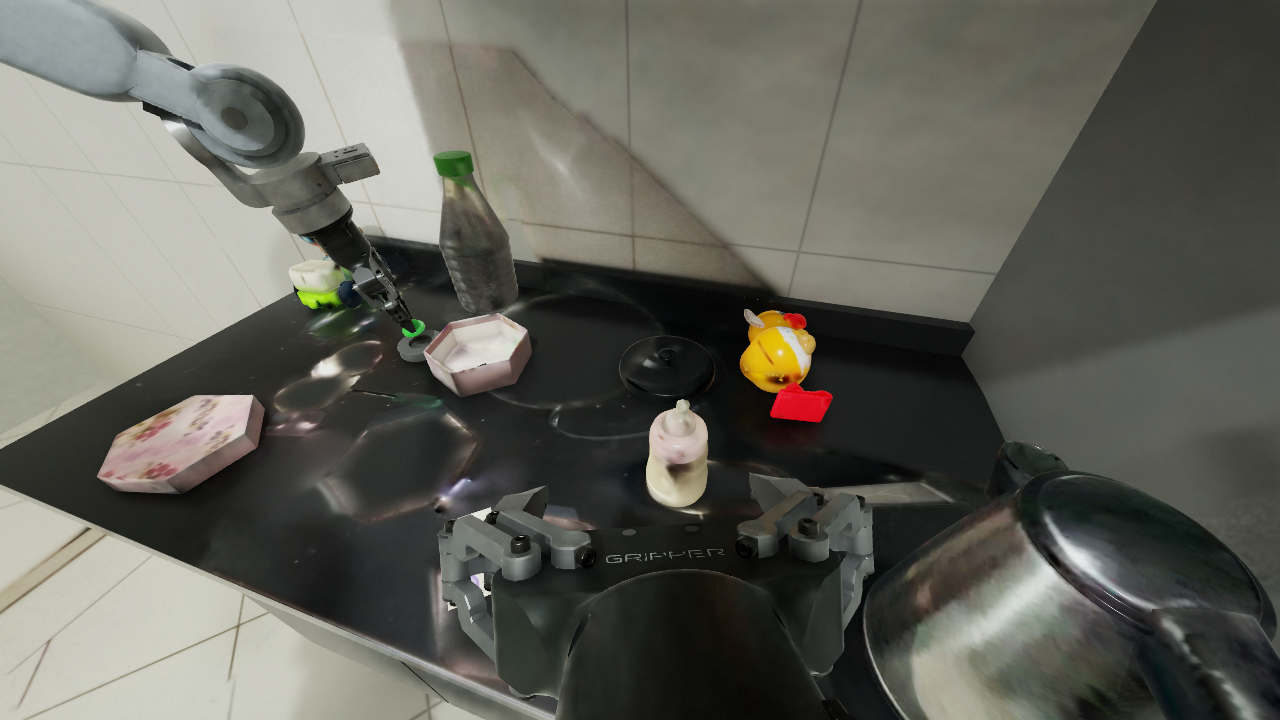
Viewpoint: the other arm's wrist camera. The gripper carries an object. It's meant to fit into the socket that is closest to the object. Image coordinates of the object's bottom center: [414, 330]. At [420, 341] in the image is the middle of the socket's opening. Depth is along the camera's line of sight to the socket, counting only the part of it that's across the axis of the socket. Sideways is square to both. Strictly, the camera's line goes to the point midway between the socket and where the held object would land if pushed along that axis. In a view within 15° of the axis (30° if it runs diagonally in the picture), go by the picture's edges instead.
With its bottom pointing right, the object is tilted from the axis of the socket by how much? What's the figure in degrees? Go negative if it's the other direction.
9
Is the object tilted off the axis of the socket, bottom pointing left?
no
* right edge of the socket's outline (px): [431, 338]
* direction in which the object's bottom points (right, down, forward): [0.11, 0.67, 0.73]
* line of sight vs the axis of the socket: 58°
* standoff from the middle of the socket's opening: 22.7 mm
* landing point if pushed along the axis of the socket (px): [419, 341]
